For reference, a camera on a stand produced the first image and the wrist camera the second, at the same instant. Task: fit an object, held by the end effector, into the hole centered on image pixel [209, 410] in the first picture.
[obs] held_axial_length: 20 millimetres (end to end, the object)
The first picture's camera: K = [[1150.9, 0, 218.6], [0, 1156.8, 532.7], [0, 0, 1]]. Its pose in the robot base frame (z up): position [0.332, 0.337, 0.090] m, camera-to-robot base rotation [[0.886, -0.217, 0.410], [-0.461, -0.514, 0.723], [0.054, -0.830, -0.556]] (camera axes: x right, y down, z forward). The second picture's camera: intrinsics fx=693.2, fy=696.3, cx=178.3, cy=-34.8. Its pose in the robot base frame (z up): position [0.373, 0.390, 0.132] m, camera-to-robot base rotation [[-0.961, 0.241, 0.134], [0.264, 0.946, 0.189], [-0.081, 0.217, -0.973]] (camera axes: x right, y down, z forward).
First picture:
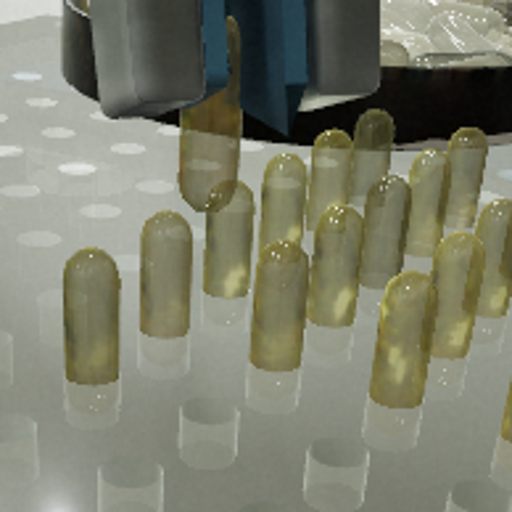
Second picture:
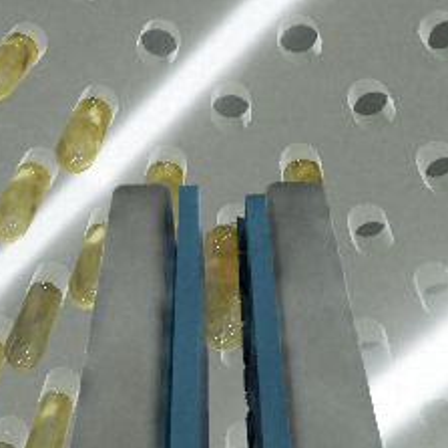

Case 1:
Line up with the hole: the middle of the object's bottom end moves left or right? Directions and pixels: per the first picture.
right
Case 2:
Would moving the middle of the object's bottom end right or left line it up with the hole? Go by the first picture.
right
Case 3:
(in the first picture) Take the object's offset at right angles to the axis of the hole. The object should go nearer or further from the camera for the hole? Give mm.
Nearer, 8.5 mm.
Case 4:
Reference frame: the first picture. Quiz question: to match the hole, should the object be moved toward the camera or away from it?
Toward it
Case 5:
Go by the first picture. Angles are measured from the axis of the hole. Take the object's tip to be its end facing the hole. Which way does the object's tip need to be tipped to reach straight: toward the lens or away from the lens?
Toward the lens, by 3.3°.
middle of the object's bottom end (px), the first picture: (206, 211)
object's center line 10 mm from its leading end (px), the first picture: (211, 114)
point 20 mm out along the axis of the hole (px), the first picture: (219, 229)
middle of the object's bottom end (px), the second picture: (224, 236)
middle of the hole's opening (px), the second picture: (230, 114)
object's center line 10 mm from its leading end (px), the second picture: (223, 282)
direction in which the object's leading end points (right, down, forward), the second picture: [0.08, -0.16, 0.98]
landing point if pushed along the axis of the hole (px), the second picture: (226, 164)
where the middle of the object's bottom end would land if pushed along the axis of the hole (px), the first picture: (198, 375)
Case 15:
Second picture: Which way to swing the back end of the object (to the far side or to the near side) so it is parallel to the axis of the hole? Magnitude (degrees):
far side, 3.4°
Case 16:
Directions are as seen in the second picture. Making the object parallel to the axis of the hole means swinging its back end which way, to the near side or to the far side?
far side
